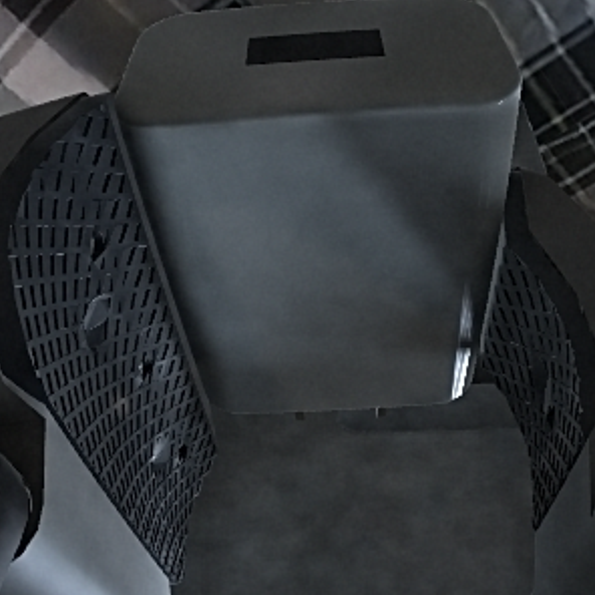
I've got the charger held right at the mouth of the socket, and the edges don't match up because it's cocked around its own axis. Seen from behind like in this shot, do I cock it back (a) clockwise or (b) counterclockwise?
a
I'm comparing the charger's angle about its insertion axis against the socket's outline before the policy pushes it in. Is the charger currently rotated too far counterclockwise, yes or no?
Yes.
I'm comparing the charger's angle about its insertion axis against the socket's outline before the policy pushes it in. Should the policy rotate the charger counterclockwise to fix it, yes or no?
No.
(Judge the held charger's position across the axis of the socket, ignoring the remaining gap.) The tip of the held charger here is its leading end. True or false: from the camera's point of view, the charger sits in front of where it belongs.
True
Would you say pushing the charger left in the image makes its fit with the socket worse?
Yes
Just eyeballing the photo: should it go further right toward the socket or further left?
It should go further right.
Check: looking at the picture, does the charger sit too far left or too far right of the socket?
Too far left
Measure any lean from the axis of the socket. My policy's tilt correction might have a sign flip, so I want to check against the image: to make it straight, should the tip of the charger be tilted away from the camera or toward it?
The tip should be tilted toward the camera.
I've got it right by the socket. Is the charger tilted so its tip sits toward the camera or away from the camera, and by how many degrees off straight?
Tip away from the camera, 2°
